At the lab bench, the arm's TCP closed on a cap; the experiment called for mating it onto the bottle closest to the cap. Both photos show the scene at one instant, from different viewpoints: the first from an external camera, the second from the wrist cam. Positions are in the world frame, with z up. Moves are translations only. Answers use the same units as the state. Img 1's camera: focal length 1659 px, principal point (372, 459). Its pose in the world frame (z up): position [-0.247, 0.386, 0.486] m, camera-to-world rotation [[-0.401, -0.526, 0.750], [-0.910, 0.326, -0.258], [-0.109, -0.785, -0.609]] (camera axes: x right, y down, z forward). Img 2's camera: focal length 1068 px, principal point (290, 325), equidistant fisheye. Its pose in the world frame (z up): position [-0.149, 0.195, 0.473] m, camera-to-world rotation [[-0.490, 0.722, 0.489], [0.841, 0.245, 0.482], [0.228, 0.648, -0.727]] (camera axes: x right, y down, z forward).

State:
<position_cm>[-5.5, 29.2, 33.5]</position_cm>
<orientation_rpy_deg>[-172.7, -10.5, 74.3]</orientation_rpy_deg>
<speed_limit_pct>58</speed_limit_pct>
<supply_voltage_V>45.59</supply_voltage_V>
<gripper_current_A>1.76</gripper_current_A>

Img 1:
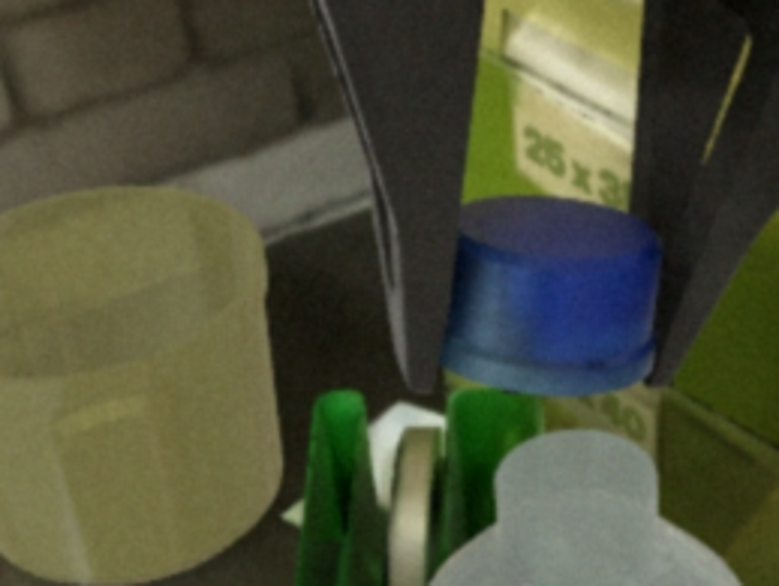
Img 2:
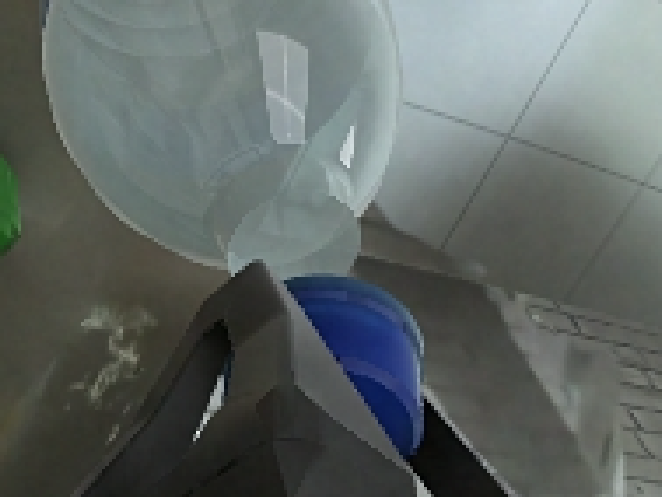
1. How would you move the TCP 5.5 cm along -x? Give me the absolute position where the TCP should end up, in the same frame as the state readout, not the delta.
[-11.0, 29.2, 33.5]
